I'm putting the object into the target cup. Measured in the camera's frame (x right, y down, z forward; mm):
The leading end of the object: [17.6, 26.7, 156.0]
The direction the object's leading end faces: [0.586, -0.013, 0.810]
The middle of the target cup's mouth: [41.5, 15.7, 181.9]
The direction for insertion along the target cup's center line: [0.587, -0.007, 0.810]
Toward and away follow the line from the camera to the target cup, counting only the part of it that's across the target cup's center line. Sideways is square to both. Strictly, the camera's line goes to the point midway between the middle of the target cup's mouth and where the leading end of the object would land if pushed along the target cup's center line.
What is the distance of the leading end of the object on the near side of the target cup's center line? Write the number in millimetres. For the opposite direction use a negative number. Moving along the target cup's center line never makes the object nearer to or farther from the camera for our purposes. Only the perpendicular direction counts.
-7.0

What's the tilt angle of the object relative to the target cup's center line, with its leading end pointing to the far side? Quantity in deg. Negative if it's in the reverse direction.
0

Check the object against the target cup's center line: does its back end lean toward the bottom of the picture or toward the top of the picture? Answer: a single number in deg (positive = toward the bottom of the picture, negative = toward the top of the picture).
0

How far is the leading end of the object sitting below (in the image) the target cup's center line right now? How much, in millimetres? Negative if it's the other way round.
+9.1
